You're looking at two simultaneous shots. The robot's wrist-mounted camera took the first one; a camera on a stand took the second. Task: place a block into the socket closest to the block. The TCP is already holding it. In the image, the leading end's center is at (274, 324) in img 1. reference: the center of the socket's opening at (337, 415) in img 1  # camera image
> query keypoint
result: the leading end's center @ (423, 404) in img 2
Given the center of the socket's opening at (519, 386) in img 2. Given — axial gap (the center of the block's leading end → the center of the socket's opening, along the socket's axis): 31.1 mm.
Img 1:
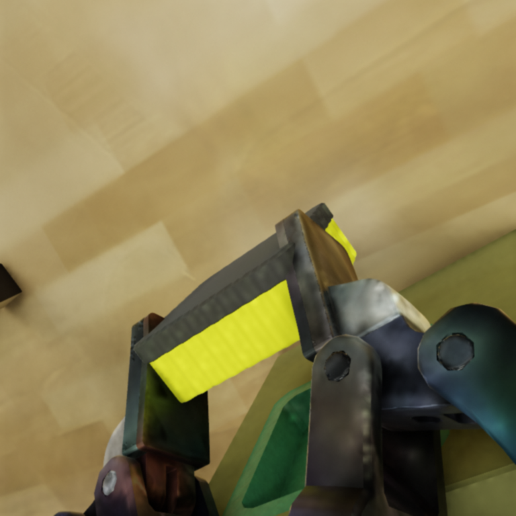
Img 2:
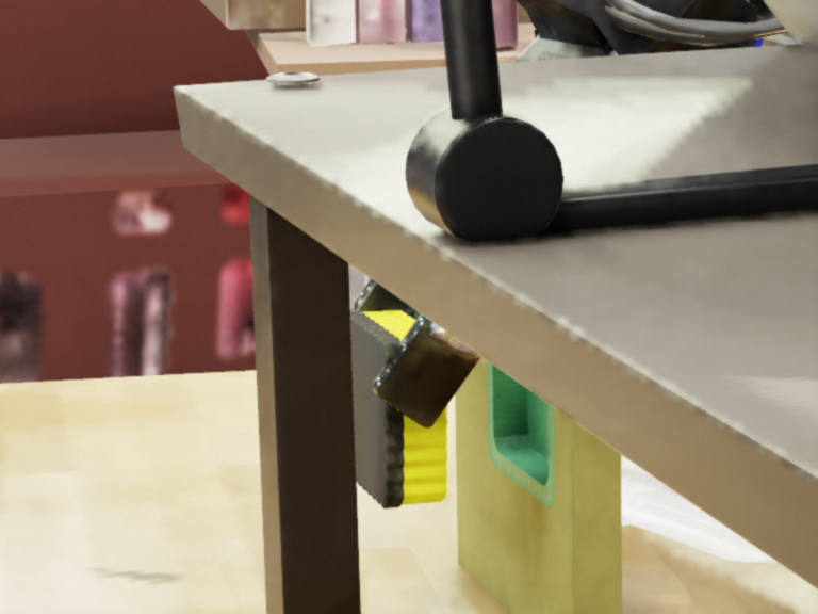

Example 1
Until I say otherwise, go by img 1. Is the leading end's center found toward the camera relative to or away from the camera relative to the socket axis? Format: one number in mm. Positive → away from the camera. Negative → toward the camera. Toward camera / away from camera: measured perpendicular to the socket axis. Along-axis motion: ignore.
+2.7
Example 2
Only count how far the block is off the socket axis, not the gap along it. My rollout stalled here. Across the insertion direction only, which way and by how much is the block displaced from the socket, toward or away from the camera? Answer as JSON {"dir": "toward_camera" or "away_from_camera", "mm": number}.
{"dir": "away_from_camera", "mm": 2.7}
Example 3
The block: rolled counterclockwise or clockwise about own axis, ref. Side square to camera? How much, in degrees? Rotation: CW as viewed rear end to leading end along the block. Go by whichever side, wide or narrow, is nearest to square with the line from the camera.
Clockwise, 27°
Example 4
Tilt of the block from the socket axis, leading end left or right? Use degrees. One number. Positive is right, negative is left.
+1
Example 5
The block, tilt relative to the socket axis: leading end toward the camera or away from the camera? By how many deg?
Away, 1°
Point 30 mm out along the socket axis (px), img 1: (276, 329)
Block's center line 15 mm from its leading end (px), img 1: (243, 281)
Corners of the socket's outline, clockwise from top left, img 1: (286, 399), (421, 334), (424, 442), (236, 514)
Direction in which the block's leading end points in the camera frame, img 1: [0.58, 0.81, 0.09]
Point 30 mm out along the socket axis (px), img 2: (426, 394)
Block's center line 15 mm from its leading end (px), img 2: (376, 407)
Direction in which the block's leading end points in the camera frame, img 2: [0.96, -0.05, 0.28]
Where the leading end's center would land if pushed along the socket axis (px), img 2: (520, 395)
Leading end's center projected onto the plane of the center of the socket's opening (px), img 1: (336, 411)
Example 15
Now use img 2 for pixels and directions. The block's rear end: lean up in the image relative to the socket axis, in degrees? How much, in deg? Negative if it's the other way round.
+1
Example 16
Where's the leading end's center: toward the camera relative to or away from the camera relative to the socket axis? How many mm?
Toward, 0.1 mm
